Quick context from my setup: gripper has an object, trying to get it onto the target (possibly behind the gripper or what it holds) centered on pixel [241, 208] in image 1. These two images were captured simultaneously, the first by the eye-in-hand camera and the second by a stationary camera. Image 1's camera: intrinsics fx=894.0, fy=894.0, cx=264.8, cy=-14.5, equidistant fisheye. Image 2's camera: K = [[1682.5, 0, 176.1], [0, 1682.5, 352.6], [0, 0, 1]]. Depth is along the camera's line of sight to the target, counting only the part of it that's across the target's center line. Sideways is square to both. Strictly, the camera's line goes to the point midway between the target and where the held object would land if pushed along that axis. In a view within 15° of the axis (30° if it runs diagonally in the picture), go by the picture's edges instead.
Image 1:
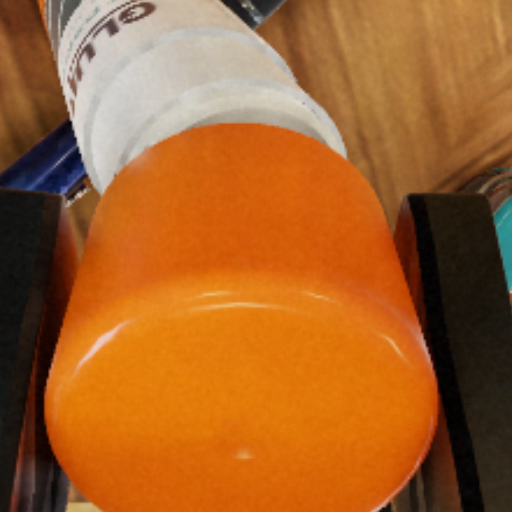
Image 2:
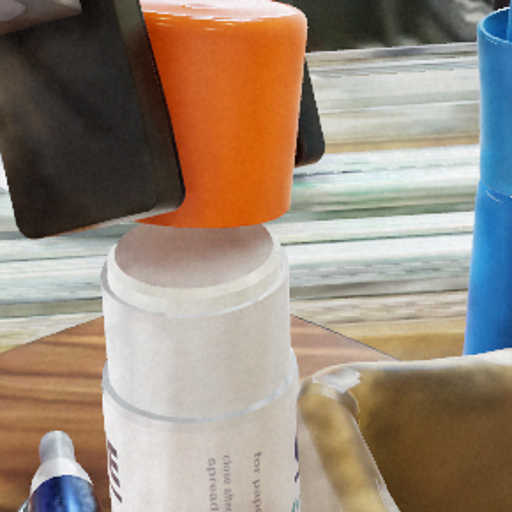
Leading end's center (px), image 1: (239, 256)
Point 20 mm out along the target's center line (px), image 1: (315, 319)
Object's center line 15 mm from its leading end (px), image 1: (246, 354)
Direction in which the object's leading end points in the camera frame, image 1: [-0.06, -0.24, 0.97]
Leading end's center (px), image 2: (183, 201)
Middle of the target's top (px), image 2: (193, 246)
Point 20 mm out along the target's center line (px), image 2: (185, 103)
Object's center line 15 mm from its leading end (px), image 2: (191, 85)
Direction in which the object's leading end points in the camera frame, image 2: [-0.06, 0.94, 0.33]
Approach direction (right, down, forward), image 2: [0.06, 0.85, 0.53]
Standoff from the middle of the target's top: 5.3 mm
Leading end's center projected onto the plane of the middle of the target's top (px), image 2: (186, 237)
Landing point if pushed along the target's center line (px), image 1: (224, 230)
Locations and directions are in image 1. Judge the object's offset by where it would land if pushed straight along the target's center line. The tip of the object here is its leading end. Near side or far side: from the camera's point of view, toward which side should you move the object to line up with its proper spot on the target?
Near side
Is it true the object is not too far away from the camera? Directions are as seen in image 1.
No
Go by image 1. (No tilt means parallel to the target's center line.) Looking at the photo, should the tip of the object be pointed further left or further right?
It should be pointed further left.
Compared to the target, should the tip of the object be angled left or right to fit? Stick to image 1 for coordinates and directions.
Left.
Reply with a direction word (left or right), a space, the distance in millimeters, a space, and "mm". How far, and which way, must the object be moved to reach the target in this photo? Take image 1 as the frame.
right 2.5 mm
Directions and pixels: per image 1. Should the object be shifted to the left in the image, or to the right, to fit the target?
It should be shifted to the right.
